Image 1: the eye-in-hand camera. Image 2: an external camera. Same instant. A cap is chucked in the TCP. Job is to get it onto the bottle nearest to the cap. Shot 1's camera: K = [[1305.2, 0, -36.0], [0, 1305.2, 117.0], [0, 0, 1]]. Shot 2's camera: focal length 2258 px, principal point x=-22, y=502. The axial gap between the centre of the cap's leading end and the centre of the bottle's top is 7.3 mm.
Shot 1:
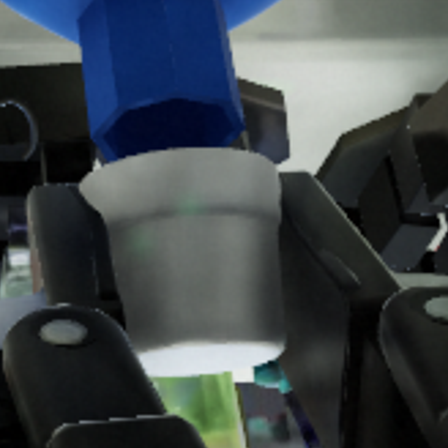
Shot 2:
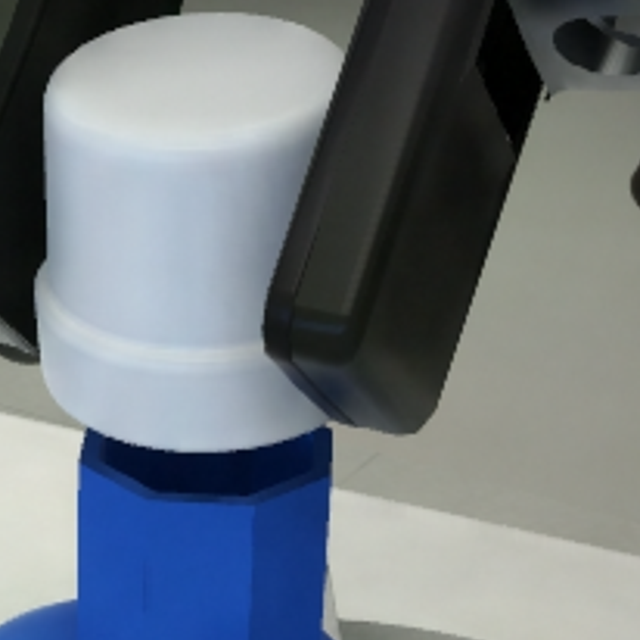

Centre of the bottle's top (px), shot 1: x=168, y=132
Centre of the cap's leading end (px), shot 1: x=176, y=181
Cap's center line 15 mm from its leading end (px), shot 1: x=189, y=296
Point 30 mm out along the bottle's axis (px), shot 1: x=200, y=350
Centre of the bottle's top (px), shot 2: x=207, y=445
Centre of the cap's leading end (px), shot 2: x=211, y=356
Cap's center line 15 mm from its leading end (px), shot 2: x=203, y=176
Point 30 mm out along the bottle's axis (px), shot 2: x=220, y=57
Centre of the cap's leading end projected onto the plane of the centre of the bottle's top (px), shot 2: x=208, y=444
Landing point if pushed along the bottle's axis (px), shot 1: x=169, y=132
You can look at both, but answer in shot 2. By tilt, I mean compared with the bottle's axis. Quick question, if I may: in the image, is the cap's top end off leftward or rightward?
It is off 4° leftward.
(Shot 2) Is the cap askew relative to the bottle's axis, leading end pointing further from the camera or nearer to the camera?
Further
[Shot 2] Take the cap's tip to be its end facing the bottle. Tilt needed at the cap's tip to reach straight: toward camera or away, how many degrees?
Toward, 9°
